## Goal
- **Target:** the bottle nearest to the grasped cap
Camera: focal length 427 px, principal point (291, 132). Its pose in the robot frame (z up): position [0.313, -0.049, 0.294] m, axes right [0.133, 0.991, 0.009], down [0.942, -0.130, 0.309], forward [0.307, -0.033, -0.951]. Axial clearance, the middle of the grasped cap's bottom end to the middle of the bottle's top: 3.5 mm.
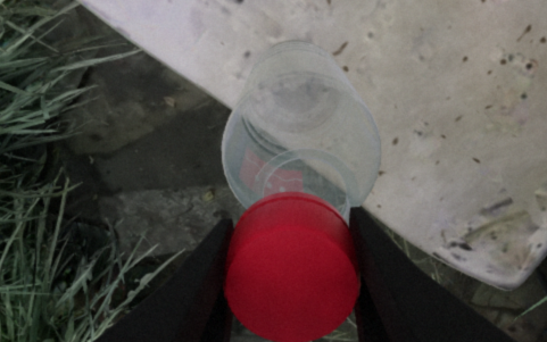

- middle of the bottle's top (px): (307, 227)
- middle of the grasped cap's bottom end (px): (291, 246)
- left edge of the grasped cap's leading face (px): (231, 249)
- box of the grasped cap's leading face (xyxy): [231, 191, 352, 298]
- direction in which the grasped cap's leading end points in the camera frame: [0.01, -0.28, 0.96]
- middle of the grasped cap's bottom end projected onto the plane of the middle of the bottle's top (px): (291, 239)

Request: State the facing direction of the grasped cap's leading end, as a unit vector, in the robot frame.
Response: [0.04, 0.01, -1.00]

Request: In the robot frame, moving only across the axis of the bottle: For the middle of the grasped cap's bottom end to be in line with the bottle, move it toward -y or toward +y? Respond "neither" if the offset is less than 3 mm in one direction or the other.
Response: +y

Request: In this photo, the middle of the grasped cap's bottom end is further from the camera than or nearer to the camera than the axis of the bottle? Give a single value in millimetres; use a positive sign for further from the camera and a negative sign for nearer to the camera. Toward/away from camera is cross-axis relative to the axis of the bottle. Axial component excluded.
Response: 3.5

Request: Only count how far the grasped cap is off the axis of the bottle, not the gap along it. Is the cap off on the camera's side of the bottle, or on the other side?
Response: the other side

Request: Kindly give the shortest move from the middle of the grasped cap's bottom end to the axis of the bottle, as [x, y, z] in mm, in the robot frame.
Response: [-3.1, 4.8, 0.0]

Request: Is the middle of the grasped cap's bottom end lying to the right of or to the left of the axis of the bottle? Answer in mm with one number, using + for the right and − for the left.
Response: -4.5

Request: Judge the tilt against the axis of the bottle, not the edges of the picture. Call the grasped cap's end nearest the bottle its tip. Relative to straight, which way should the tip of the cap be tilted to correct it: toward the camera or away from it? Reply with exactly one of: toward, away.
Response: toward

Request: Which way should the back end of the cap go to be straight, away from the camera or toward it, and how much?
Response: Away from the camera, 2 degrees.

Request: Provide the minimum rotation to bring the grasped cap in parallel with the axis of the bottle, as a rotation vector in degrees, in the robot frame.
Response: [-1, 2, 0]
